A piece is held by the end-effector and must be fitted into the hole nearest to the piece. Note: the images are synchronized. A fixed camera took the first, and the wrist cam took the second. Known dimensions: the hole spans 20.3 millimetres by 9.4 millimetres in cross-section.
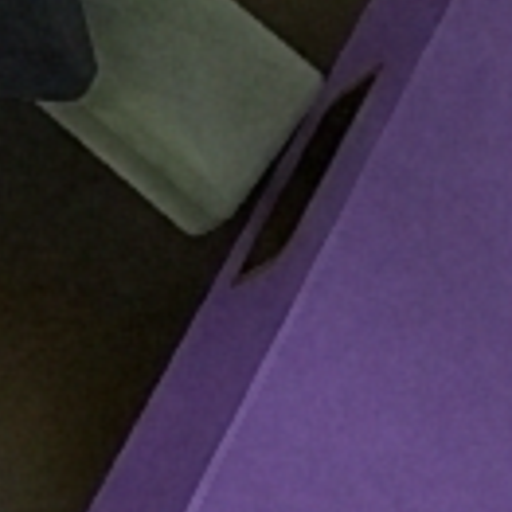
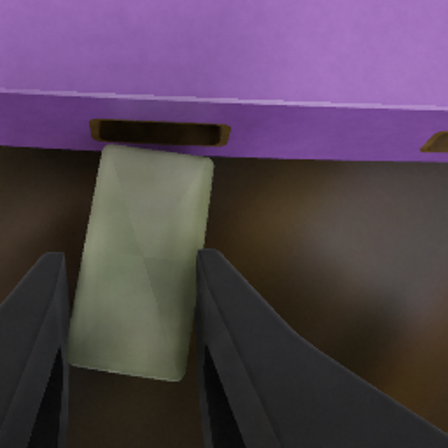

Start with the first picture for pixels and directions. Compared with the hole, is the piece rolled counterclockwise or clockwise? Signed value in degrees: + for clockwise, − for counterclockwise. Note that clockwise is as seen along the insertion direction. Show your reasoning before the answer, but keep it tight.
Across its leading end, its midline runs from x=211, y=235 to x=315, y=92
Matched to the hole, that would run from x=211, y=235 to x=316, y=91
So it's rolled about 0°
Final answer: 0
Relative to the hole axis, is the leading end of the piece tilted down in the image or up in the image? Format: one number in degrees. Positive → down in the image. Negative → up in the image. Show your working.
Leading end at x=265, y=161
10 mm back along its center line: x=176, y=86
If it were straight, that would be at x=170, y=95
The difference has a component of 10.7 px up in the image
At about 11.21 px/mm, that's 10.7 / 11.21 = 1.0 mm
Its back end leans asin(1.0 / 10) = 6° that way, so its leading end points down in the image
Final answer: 6
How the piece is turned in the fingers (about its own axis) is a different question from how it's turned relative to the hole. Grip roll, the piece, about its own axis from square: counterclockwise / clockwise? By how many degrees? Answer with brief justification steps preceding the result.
Across its leading end, its midline runs from x=211, y=235 to x=315, y=92
Square in the fingers, that would run from x=210, y=235 to x=316, y=91
So it's rolled about 1° counterclockwise
Final answer: Counterclockwise, 1°
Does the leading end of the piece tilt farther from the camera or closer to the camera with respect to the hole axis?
Closer
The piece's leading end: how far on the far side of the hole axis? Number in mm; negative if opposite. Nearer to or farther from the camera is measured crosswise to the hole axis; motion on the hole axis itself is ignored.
2.0
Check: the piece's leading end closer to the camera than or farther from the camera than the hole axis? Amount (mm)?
Farther, 2.0 mm
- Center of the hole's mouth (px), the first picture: x=307, y=174
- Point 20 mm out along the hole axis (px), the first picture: x=115, y=40
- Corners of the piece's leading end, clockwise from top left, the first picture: x=296, y=105, x=335, y=77, x=230, y=223, x=193, y=246
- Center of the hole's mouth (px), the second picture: x=159, y=133
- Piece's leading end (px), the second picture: x=158, y=155
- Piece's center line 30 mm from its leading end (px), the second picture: x=129, y=335
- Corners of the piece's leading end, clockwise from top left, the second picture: x=103, y=140, x=215, y=155, x=211, y=170, x=105, y=155
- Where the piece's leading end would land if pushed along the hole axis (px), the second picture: x=159, y=138
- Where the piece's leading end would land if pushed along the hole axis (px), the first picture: x=294, y=182
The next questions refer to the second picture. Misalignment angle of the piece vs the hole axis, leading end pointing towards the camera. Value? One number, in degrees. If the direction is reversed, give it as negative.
-1
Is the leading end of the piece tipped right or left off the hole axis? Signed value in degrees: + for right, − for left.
6
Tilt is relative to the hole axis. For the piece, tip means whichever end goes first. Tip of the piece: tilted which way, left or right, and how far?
6° to the right
